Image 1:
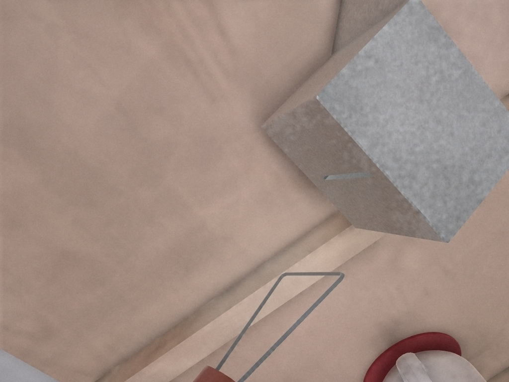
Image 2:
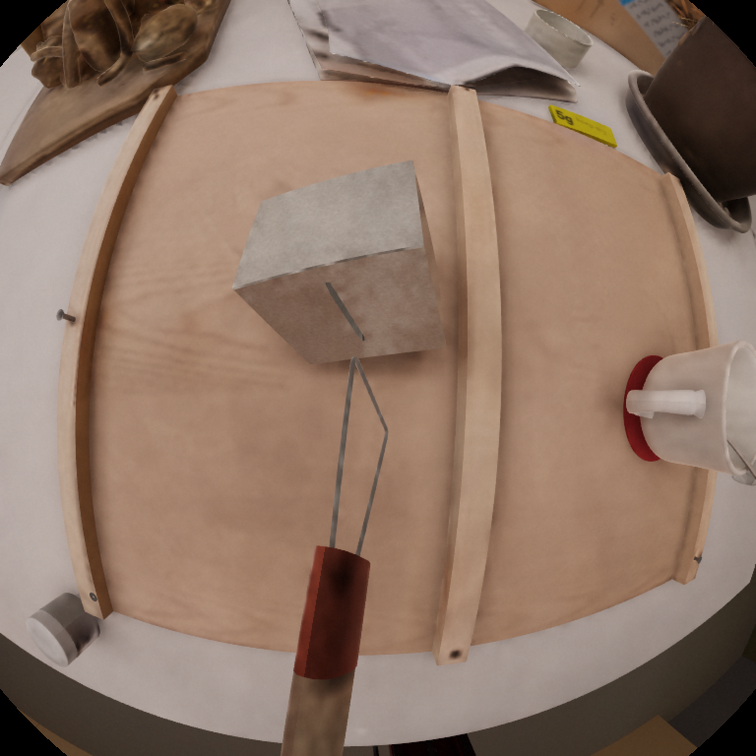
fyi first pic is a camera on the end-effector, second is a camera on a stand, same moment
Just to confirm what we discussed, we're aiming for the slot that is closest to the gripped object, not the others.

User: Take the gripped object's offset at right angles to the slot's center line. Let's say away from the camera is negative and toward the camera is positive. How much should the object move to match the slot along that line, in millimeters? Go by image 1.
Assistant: -2.9 mm
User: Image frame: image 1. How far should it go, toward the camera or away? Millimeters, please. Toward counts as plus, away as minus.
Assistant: -2.9 mm
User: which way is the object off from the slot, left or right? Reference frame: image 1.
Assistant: right
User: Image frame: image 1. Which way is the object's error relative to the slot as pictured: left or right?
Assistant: Right
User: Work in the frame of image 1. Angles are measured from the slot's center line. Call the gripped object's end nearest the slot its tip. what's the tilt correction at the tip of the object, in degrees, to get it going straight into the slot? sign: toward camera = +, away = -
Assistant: +16°
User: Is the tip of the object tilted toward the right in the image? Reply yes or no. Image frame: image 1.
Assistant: no
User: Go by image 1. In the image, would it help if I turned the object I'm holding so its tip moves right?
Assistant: Yes
